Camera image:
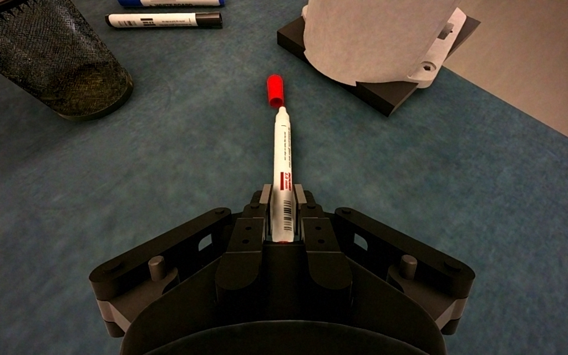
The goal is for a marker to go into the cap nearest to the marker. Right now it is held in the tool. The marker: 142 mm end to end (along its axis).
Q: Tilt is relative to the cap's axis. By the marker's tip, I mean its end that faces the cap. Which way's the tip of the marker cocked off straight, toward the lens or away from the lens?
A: Away
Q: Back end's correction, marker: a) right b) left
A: a
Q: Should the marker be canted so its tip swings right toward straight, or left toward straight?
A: Left
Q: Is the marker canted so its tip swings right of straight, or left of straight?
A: Right
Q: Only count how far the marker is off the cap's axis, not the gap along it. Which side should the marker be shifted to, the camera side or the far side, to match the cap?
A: The far side, 7.6 mm.
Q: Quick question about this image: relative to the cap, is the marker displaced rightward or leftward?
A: It's displaced rightward.
